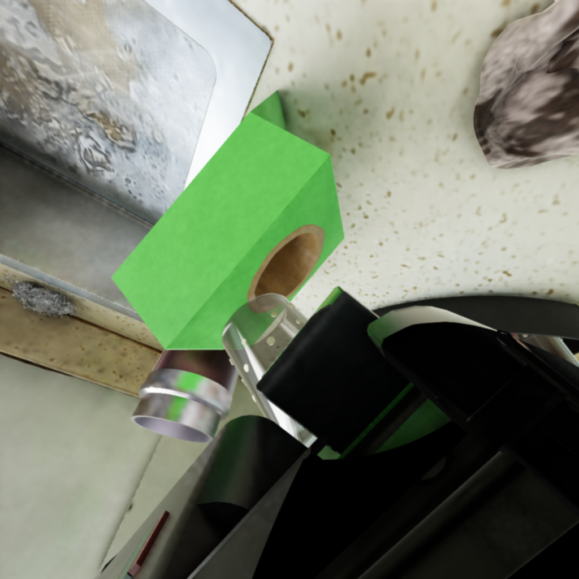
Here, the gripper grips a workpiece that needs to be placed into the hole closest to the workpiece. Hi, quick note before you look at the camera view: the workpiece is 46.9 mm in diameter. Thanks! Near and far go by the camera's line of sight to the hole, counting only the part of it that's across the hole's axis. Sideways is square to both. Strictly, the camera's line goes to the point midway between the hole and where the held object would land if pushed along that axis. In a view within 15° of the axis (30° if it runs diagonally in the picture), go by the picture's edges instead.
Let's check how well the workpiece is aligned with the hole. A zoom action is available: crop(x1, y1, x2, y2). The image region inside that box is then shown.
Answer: crop(100, 230, 390, 520)
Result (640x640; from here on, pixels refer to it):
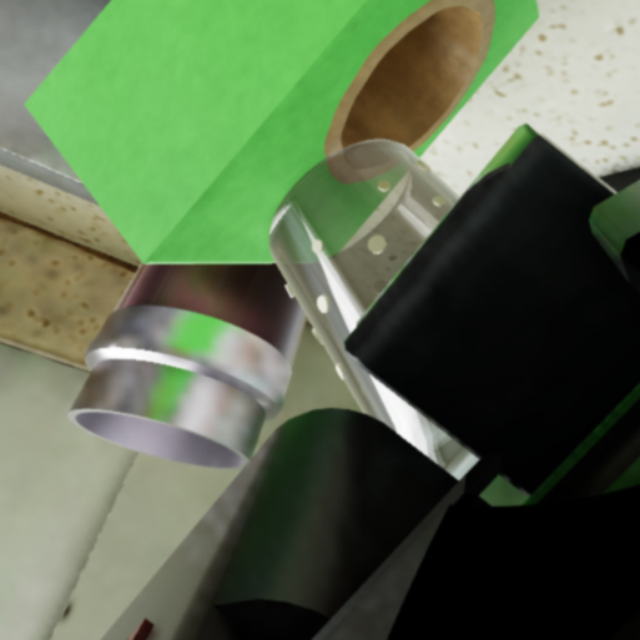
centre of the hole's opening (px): [417, 92]
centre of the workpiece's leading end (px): [344, 203]
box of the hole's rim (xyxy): [342, 5, 483, 168]
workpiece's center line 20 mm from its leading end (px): [390, 260]
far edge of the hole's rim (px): [436, 122]
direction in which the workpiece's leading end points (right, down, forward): [-0.60, -0.59, 0.53]
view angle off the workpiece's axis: 58.4°
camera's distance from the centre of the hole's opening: 13.7 cm
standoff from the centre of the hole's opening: 0.004 m
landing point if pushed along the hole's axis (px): [334, 192]
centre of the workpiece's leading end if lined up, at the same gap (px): [429, 102]

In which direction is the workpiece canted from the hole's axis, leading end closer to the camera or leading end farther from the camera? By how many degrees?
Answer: farther, 10.7°

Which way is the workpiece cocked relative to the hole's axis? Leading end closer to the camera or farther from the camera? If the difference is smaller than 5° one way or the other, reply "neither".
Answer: farther
